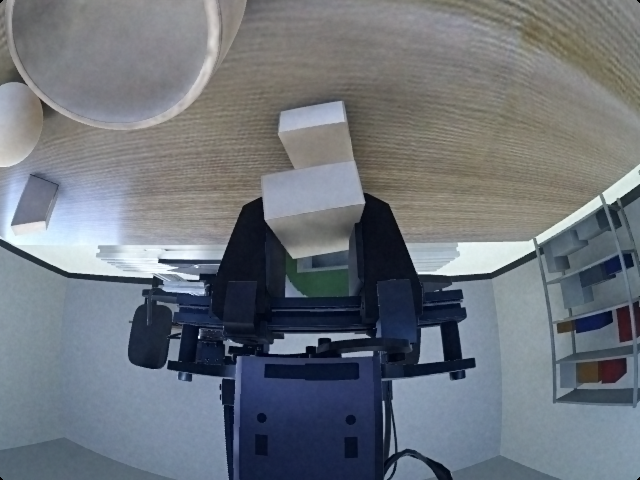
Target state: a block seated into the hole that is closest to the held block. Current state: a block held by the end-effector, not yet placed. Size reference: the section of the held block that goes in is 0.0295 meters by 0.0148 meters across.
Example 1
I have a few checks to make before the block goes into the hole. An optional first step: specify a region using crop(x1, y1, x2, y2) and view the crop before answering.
crop(220, 140, 400, 320)
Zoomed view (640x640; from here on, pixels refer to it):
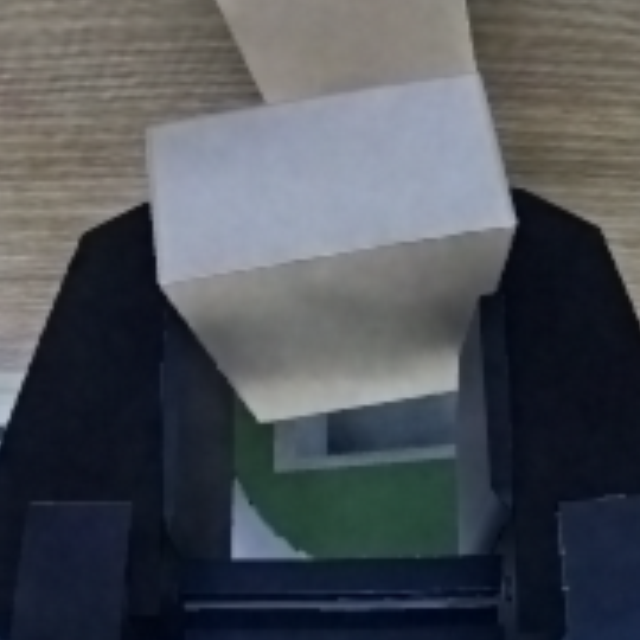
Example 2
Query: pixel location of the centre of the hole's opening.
[389, 400]
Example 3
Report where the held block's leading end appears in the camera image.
[355, 355]
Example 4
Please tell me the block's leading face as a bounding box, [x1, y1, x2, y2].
[245, 288, 467, 423]
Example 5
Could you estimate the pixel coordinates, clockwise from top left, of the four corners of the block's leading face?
[245, 322], [448, 288], [467, 388], [259, 423]
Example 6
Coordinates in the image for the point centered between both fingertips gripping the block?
[346, 252]
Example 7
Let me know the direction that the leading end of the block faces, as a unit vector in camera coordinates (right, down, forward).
[0.05, 0.25, 0.97]
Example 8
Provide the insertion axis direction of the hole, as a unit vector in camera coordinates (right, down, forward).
[0.24, 0.35, 0.91]
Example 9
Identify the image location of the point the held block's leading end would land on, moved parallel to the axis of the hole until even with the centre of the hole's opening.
[386, 401]
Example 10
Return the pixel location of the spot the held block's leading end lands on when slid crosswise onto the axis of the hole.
[358, 354]
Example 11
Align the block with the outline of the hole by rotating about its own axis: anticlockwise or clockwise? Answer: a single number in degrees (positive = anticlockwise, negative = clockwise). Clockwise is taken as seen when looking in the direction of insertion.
-6.9
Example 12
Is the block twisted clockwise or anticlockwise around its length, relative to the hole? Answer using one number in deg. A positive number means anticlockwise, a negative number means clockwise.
6.9
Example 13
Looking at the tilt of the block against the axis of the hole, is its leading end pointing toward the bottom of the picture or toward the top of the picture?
up
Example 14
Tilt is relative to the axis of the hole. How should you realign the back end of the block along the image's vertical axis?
Tilt it up
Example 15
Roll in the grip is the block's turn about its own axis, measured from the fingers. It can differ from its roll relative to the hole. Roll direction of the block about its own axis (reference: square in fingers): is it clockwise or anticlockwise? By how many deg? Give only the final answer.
anticlockwise, 8.2°
